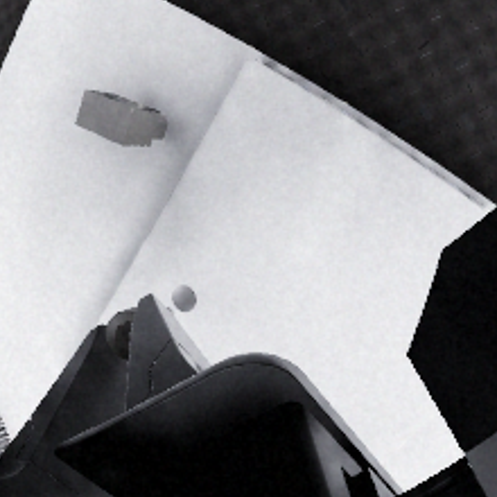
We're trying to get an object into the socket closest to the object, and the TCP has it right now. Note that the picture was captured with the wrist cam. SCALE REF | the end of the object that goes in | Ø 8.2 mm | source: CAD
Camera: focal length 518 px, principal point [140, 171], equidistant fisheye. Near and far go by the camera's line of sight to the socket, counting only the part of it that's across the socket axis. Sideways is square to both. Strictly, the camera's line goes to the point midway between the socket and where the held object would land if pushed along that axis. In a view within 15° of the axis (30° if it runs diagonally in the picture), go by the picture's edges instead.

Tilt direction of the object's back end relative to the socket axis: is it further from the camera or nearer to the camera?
nearer

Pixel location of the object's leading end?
[163, 319]

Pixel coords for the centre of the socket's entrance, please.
[183, 298]

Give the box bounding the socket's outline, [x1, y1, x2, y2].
[171, 285, 195, 311]

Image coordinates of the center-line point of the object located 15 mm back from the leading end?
[146, 327]

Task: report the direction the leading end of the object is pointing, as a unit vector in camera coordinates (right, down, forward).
[0.35, 0.12, 0.93]

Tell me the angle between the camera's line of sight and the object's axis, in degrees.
20 degrees

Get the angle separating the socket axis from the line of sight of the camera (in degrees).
33 degrees

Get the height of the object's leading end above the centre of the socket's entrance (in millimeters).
15 mm

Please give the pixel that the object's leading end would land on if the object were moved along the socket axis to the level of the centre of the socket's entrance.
[187, 307]
